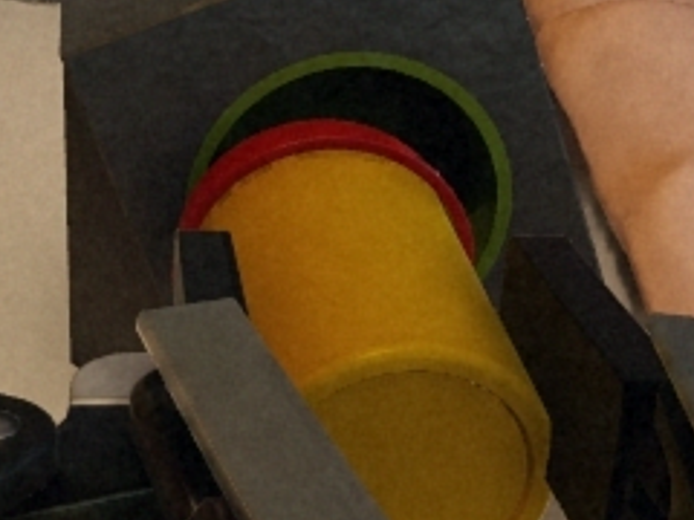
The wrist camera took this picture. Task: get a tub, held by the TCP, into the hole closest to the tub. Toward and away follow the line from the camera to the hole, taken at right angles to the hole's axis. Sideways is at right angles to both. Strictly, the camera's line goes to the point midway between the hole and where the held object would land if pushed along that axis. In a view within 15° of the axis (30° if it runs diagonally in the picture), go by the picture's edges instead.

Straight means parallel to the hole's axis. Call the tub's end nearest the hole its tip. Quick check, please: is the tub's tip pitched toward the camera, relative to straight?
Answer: Yes
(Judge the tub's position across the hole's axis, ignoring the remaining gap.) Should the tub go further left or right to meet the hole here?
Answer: right
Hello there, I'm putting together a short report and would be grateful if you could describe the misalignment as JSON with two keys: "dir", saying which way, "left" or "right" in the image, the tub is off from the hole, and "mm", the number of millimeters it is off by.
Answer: {"dir": "left", "mm": 7.1}
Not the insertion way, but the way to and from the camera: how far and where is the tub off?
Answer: 2.3 mm too far from the camera
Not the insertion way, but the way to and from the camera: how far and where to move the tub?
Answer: 2.3 mm closer to the camera
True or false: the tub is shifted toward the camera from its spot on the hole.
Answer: False
